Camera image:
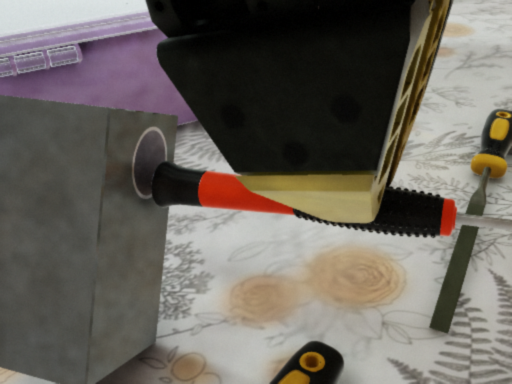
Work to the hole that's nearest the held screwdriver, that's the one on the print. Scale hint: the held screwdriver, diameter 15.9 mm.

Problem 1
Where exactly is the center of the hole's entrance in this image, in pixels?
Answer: (150, 163)

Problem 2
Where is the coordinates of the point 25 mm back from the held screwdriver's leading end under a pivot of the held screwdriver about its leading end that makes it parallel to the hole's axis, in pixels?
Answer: (230, 194)

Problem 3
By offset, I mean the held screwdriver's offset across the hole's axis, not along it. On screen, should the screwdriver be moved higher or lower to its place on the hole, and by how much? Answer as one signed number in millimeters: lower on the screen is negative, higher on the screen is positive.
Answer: +6.3 mm

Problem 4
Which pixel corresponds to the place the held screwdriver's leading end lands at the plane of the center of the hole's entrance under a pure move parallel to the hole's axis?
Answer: (155, 182)

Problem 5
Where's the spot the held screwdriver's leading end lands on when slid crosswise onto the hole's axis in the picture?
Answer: (156, 163)

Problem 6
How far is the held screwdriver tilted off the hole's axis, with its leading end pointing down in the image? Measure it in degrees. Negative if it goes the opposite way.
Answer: 2

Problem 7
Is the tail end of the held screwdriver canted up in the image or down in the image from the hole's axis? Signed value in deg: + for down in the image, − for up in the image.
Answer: -2

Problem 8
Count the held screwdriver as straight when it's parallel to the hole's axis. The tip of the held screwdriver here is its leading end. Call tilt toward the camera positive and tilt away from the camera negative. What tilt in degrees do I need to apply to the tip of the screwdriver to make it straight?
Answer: +4°

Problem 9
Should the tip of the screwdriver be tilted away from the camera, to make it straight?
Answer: No

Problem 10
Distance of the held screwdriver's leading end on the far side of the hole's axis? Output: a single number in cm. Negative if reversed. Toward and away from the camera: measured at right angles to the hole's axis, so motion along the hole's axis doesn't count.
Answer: 0.57

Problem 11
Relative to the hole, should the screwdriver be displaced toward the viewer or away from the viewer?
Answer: Toward the viewer

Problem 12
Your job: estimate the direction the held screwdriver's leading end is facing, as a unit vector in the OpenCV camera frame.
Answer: [-0.93, -0.11, 0.35]

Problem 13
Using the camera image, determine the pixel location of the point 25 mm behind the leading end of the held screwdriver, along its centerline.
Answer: (228, 191)

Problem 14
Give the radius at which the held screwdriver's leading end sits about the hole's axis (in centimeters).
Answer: 0.85
